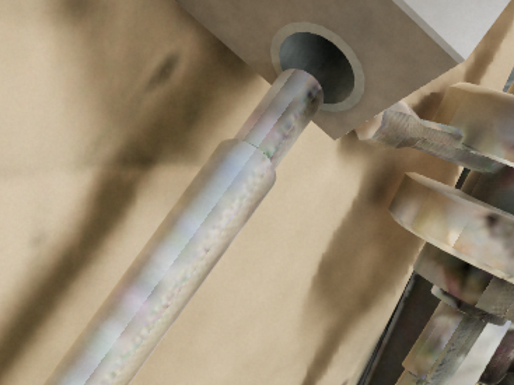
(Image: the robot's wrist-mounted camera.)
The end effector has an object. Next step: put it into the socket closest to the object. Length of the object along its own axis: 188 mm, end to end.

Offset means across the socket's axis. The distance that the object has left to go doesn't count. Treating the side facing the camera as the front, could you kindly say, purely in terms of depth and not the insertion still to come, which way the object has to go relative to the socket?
Toward the front
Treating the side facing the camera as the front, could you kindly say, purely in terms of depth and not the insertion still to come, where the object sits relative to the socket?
Behind it
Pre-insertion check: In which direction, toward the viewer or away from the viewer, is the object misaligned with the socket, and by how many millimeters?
Away from the viewer, 7.0 mm
